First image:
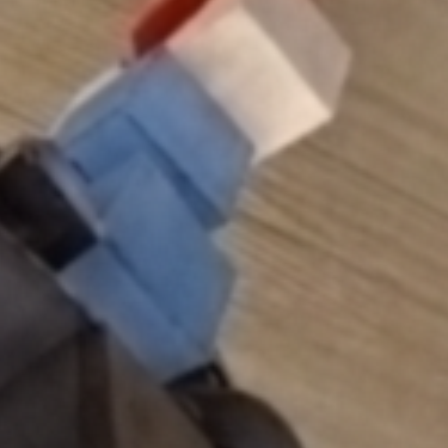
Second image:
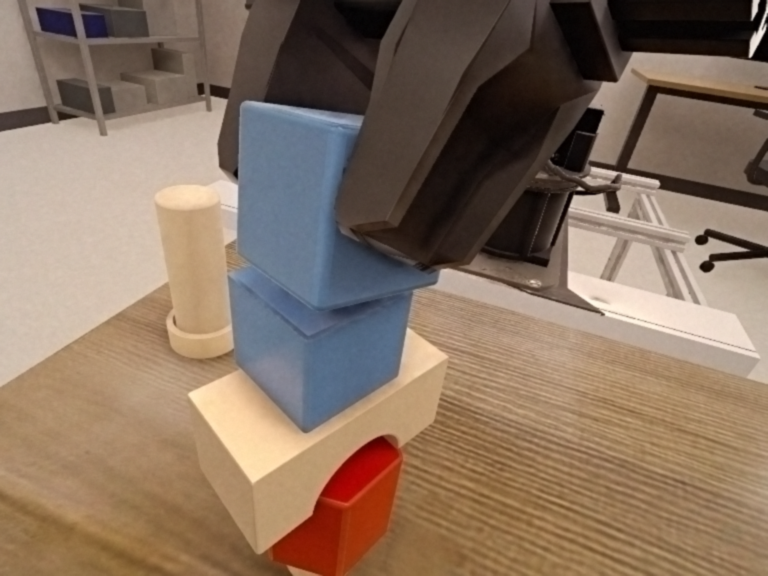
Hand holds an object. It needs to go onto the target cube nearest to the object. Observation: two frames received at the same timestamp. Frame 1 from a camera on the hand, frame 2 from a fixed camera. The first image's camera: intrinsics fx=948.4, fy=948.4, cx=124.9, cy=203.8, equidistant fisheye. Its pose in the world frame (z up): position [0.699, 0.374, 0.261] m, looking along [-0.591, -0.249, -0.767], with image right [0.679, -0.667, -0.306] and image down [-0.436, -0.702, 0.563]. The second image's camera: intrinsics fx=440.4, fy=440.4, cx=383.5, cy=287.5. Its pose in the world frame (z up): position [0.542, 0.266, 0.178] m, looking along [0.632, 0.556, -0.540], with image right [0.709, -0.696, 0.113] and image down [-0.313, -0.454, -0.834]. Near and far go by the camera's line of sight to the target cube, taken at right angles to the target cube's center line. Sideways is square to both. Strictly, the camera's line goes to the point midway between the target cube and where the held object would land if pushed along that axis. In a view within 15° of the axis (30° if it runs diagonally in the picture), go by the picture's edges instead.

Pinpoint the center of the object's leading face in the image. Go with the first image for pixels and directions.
(129, 250)
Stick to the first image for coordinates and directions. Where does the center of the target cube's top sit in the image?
(120, 202)
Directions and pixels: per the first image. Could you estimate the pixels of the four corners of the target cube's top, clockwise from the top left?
(15, 181), (121, 103), (231, 223), (119, 287)
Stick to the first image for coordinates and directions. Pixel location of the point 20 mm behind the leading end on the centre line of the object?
(98, 307)
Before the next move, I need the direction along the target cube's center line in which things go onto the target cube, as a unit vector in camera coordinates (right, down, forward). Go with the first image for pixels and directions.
[0.31, -0.56, 0.77]
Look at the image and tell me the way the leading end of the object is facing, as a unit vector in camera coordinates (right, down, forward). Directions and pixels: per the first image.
[0.26, -0.43, 0.86]
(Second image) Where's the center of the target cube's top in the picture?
(321, 280)
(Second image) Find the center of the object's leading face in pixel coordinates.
(338, 270)
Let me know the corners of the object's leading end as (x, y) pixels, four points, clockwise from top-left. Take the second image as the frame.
(232, 255), (352, 240), (440, 286), (316, 317)
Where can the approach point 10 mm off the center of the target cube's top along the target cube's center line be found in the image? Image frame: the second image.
(323, 240)
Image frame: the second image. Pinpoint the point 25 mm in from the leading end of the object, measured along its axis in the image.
(354, 143)
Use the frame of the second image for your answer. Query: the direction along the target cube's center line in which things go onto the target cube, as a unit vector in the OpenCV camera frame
[-0.11, 0.83, 0.54]
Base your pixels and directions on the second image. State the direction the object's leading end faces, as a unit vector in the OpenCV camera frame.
[-0.16, 0.91, 0.39]
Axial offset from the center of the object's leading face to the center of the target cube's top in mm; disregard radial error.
6.4 mm
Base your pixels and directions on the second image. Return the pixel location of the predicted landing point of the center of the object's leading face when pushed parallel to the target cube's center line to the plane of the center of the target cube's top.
(336, 296)
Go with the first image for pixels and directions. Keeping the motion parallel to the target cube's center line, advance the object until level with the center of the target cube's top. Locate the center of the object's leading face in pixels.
(139, 230)
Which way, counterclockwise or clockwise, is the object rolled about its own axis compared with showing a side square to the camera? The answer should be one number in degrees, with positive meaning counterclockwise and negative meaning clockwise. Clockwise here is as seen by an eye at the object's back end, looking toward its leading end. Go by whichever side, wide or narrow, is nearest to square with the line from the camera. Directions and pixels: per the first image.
-26.8
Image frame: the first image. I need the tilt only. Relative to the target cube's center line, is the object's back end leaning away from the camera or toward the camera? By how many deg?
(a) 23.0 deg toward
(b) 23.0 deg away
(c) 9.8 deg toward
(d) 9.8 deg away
c
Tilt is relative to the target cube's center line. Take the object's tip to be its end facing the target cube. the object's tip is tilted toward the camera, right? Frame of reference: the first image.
no
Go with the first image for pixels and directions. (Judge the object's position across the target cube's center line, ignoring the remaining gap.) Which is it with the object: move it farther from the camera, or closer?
Move it closer to the camera, 3.9 mm.
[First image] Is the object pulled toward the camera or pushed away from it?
pushed
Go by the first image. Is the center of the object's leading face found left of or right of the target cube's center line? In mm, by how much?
right, 5.7 mm
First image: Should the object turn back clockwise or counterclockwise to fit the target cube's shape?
counterclockwise
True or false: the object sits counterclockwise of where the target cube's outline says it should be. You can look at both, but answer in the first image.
False.
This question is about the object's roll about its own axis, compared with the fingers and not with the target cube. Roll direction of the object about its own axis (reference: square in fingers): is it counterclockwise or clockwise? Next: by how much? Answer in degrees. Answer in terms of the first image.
clockwise, 0.4 deg
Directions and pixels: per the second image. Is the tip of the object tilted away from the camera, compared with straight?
No
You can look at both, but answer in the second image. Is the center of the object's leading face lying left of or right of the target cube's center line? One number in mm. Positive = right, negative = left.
3.4
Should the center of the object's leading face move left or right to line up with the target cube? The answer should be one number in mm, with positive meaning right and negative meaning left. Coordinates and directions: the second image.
-3.4
